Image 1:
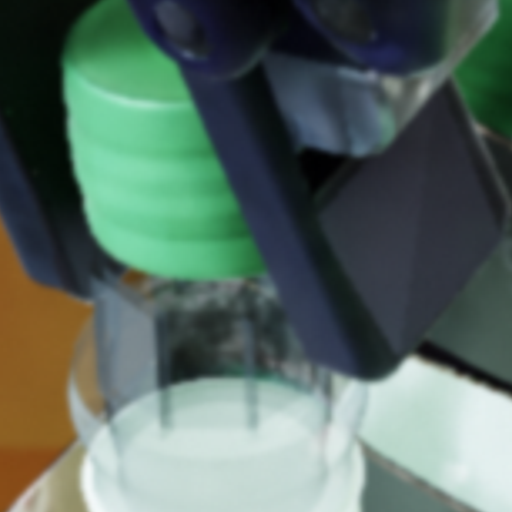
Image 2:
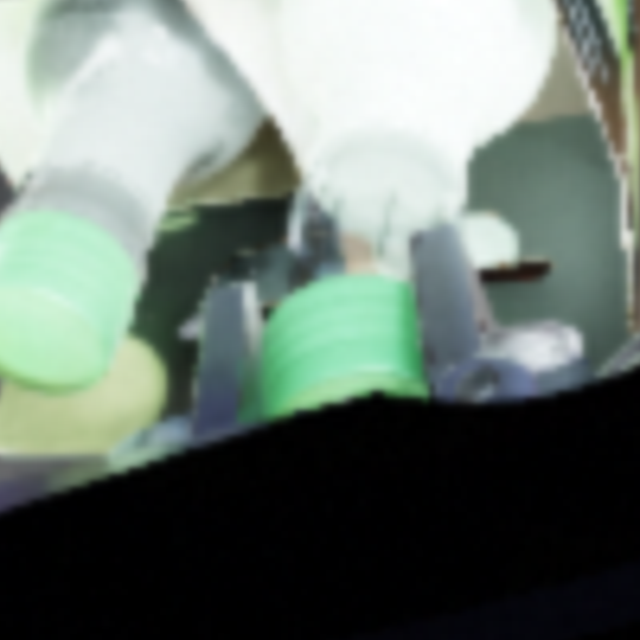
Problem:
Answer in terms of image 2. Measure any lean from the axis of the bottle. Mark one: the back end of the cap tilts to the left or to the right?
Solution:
right
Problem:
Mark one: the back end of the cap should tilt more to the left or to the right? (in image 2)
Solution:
left
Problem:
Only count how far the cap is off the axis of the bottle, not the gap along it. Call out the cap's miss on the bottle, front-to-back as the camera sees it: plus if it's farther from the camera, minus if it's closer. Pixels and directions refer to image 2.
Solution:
+3 mm
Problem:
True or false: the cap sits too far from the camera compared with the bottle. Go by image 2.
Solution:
True
